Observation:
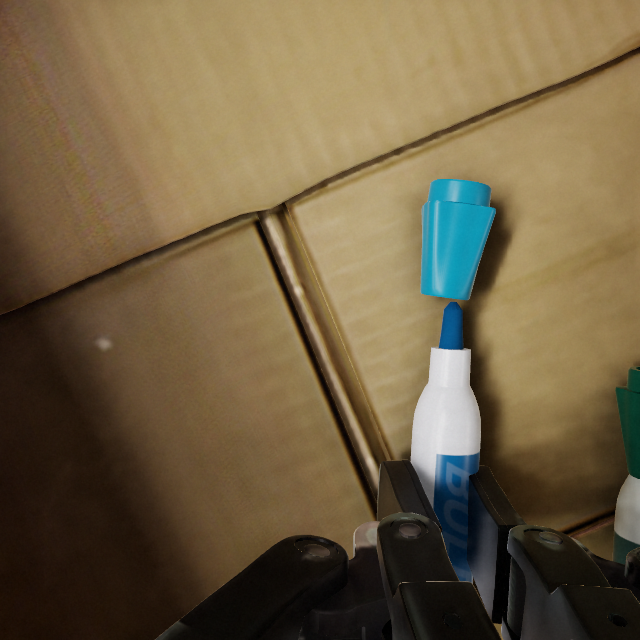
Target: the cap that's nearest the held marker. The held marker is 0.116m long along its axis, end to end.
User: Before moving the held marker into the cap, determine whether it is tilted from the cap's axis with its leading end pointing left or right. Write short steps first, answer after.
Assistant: Leading end at (453, 301)
50 mm back along its center line: (442, 494)
If it were straight, that would be at (425, 490)
The difference has a component of 17.3 px right
At about 3.93 px/mm, that's 17.3 / 3.93 = 4.4 mm
Its back end leans asin(4.4 / 50) = 5° that way, so its leading end points left
So: left

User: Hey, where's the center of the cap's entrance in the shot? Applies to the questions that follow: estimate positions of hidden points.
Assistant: (444, 297)

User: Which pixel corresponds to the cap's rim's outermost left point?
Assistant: (422, 294)

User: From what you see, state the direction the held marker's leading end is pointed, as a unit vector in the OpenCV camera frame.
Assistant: [0.05, -1.00, -0.05]

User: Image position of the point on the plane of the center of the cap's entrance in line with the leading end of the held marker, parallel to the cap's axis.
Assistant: (454, 298)

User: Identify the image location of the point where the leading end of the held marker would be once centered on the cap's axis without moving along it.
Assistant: (444, 300)
